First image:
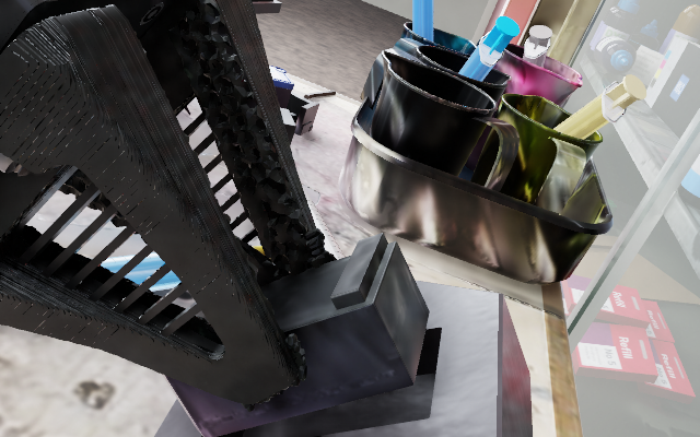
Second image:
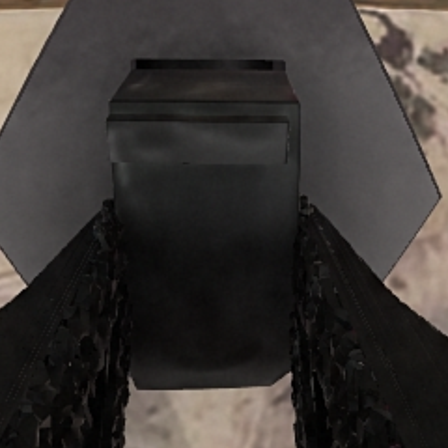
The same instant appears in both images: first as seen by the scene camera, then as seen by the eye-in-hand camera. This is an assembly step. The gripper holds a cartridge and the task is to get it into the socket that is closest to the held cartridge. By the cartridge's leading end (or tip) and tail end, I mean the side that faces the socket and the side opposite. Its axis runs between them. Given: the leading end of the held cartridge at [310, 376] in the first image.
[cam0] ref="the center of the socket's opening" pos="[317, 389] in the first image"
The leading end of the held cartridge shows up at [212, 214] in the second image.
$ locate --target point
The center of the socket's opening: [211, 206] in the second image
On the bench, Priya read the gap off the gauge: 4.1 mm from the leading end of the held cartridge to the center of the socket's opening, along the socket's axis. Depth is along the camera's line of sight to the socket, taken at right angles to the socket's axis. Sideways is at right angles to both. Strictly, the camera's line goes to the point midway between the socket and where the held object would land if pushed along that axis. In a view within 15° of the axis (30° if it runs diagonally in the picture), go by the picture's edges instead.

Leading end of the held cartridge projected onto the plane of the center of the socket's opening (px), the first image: [316, 389]
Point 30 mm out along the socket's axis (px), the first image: [263, 286]
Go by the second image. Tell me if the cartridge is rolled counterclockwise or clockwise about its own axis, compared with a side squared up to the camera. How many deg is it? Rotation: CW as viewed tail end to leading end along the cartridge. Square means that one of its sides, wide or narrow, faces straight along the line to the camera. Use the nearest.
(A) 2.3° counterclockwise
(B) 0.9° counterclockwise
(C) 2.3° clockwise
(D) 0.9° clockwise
A
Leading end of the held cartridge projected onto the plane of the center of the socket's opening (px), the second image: [211, 206]
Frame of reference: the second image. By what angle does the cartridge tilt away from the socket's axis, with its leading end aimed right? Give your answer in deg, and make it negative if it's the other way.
5.8
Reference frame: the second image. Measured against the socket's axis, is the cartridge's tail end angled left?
Yes
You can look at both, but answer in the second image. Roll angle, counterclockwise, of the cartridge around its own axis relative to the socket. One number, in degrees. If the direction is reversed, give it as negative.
1.1
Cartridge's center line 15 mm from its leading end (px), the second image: [210, 255]
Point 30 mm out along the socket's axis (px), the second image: [224, 279]
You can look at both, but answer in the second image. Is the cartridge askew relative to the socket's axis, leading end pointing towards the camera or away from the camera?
Towards
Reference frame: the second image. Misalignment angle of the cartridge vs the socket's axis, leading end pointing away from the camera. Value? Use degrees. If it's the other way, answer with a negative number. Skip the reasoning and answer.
-3.9
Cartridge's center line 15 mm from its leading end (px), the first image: [280, 323]
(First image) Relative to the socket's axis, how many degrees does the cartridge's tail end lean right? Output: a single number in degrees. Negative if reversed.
-1.3
